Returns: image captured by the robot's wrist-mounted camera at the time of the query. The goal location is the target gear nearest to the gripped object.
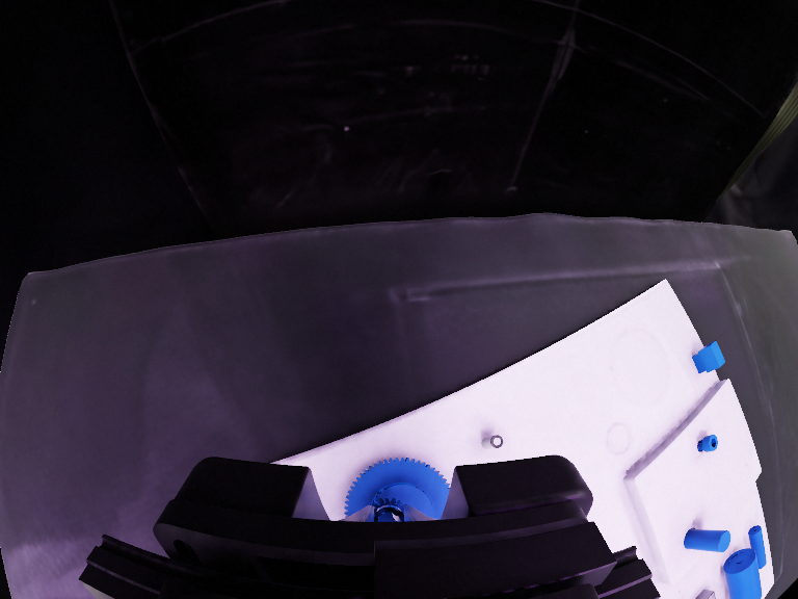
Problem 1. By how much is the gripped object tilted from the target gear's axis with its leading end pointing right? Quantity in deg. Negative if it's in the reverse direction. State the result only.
+1
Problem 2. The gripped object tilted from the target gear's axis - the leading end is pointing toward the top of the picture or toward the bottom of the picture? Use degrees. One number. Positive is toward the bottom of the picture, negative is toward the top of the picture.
+3
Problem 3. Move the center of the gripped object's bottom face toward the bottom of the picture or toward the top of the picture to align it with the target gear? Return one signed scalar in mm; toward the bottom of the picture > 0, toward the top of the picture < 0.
-1.0
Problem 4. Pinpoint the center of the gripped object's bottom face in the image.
x=388, y=517
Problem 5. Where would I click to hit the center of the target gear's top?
x=402, y=513
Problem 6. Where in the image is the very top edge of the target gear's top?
x=402, y=483
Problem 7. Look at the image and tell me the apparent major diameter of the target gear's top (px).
64 px
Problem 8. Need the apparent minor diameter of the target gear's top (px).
59 px
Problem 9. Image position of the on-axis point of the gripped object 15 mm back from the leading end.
x=388, y=521
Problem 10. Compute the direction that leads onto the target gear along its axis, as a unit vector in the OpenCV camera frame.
[-0.06, 0.44, 0.90]
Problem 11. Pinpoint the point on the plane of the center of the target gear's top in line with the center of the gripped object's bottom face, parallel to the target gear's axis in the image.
x=388, y=515
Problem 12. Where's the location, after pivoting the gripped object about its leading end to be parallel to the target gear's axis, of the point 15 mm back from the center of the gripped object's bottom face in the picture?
x=389, y=522
